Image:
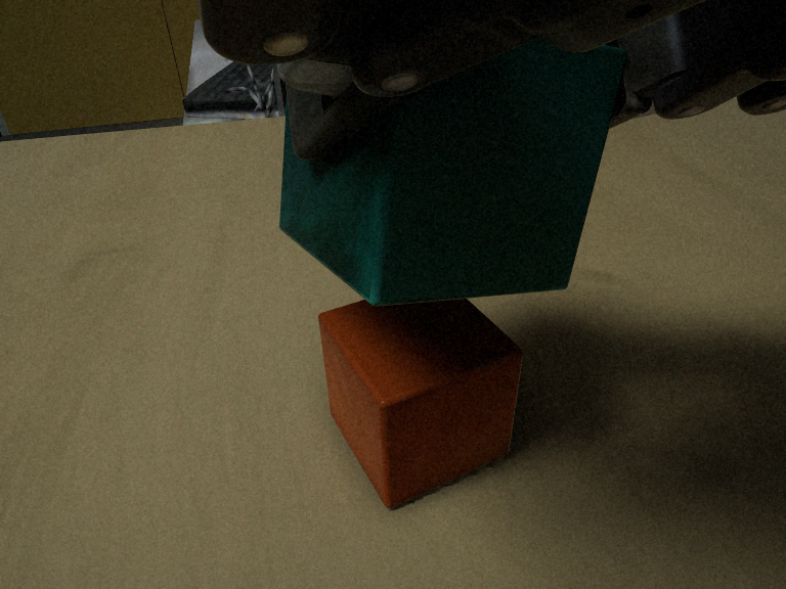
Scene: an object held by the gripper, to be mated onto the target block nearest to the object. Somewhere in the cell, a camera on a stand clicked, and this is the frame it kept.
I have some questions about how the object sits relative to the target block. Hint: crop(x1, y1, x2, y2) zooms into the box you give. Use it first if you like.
crop(150, 50, 620, 520)
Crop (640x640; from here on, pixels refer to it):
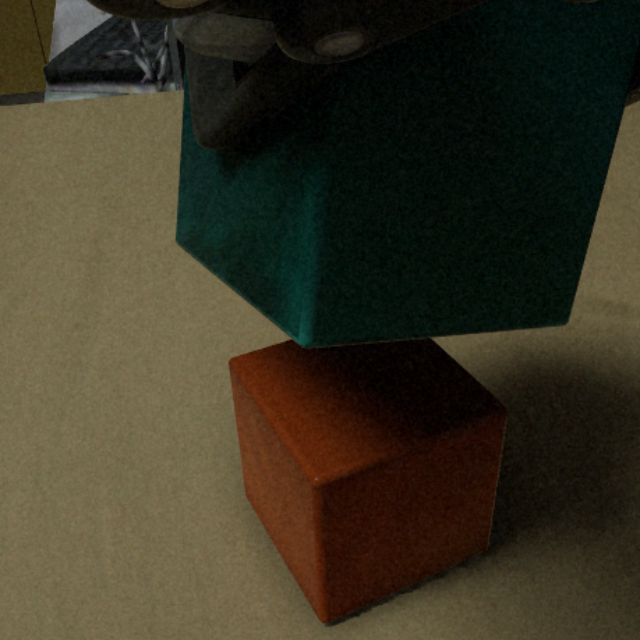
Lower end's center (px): [362, 284]
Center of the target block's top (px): [361, 380]
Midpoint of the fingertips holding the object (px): [352, 101]
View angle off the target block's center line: 51°
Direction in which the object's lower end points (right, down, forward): [-0.14, 0.92, 0.35]
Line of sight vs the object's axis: 73°

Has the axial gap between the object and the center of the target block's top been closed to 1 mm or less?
No
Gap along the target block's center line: 2.11 cm
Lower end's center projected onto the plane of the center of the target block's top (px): [362, 380]
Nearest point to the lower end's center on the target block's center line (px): [361, 285]

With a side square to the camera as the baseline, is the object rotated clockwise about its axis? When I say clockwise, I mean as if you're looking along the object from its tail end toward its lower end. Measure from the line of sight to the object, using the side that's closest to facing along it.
No

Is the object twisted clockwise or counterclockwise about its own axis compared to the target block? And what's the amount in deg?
2° counterclockwise

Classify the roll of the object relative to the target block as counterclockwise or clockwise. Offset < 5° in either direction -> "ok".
ok

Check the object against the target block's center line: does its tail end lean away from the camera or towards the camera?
Away

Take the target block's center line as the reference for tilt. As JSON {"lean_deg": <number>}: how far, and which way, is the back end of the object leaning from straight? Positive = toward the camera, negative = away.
{"lean_deg": -14}

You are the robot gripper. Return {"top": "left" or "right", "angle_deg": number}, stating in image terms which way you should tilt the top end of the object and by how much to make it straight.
{"top": "left", "angle_deg": 9}

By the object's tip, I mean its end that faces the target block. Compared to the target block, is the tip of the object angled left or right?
Left.
